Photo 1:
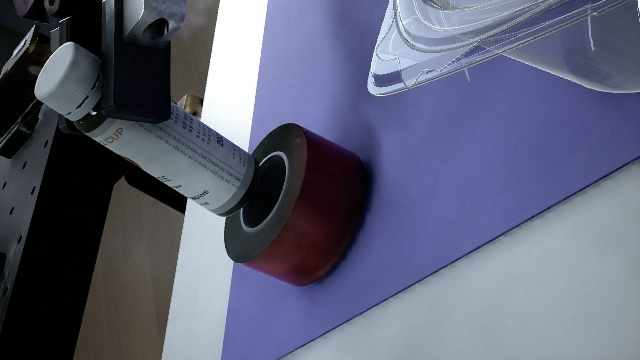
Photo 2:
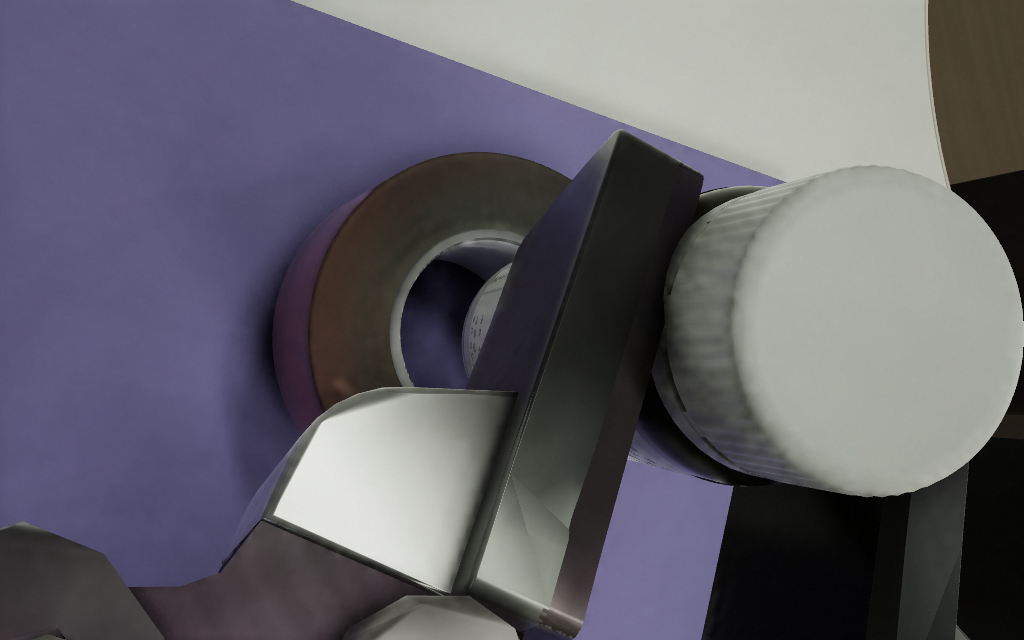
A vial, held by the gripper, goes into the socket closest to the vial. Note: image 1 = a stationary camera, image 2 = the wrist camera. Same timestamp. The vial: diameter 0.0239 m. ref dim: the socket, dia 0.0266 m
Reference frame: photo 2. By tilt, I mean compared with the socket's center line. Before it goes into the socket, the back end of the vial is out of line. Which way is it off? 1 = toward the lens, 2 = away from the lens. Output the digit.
1
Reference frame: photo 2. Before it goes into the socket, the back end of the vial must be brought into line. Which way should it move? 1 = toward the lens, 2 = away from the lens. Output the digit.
2
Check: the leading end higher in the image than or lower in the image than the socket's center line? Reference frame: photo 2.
lower
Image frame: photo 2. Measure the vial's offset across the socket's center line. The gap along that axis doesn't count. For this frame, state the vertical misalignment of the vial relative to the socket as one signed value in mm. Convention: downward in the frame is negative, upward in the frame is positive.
-1.8 mm
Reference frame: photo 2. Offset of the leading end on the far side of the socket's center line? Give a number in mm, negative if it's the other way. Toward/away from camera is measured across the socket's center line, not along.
+4.4
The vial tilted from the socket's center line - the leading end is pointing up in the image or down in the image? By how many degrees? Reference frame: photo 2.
0.3 degrees up
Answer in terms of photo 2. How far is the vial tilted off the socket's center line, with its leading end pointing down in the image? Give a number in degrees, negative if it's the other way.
-0.3
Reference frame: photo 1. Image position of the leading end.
[238, 188]
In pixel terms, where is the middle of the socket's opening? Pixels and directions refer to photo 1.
[263, 191]
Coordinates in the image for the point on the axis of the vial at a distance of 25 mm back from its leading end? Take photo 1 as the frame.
[183, 152]
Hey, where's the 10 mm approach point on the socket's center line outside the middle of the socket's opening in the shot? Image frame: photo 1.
[239, 180]
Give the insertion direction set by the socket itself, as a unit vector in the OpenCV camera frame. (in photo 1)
[0.82, 0.37, 0.45]
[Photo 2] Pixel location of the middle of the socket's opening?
[493, 335]
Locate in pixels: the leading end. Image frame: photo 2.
[545, 344]
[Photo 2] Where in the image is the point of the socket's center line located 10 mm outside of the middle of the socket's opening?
[524, 332]
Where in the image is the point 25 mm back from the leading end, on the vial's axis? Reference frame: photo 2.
[607, 341]
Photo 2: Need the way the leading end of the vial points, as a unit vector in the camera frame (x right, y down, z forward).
[-0.24, 0.03, 0.97]
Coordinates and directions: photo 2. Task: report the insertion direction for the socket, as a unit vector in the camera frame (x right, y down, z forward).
[-0.41, 0.05, 0.91]
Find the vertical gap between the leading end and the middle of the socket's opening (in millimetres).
7.2
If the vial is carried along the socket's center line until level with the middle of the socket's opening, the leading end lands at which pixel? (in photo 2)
[523, 345]
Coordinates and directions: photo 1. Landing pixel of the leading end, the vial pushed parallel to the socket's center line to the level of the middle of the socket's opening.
[256, 195]
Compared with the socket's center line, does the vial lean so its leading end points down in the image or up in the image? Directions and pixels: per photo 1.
down
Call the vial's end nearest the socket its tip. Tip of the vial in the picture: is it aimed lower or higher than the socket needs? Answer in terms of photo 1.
lower
